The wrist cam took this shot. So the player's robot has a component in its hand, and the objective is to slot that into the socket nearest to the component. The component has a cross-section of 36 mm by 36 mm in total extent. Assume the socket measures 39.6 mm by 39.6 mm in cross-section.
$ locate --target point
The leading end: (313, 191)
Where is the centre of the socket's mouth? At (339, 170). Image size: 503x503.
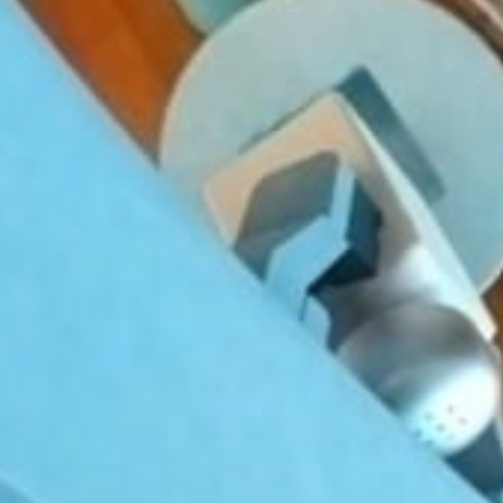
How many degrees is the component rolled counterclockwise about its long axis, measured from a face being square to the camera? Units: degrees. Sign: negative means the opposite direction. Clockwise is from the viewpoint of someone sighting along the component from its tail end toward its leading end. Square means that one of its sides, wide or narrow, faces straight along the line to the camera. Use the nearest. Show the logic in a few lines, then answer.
Across its leading end, its midline runs from (248, 238) to (378, 142)
Square to the camera, that would run from (239, 227) to (386, 154)
So it's rolled about 11° counterclockwise
Final answer: 11

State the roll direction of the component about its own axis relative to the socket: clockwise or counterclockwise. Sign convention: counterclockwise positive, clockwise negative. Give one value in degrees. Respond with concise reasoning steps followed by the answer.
Across its leading end, its midline runs from (248, 238) to (378, 142)
Matched to the socket, that would run from (246, 236) to (380, 144)
So it's rolled about 2° counterclockwise
Final answer: 2

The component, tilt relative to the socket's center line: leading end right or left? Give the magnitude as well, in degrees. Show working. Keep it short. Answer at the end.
Leading end at (313, 191)
50 mm back along its center line: (383, 323)
If it were straight, that would be at (258, 242)
The difference has a component of 118.4 px right
At about 5.92 px/mm, that's 118.4 / 5.92 = 20.0 mm
Its tail end leans asin(20.0 / 50) = 24° that way, so its leading end points left
Final answer: Left, 24 degrees

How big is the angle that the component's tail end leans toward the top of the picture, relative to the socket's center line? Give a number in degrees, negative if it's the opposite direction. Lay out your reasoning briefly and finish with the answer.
Leading end at (313, 191)
50 mm back along its center line: (383, 323)
If it were straight, that would be at (258, 242)
The difference has a component of 86.7 px toward the bottom of the picture
At about 5.57 px/mm, that's 86.7 / 5.57 = 15.6 mm
Its tail end leans asin(15.6 / 50) = 18° that way, so its leading end points toward the top of the picture
Final answer: -18

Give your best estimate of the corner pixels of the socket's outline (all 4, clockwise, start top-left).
(233, 144), (362, 61), (450, 193), (316, 273)

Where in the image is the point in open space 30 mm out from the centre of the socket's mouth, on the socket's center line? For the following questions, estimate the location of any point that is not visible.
(318, 190)

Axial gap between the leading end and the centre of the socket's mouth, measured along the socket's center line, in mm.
Unclear from nearly end-on: roughly 19 to 42 mm. A look from the side would help.

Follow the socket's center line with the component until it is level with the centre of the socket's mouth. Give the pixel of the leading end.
(333, 172)
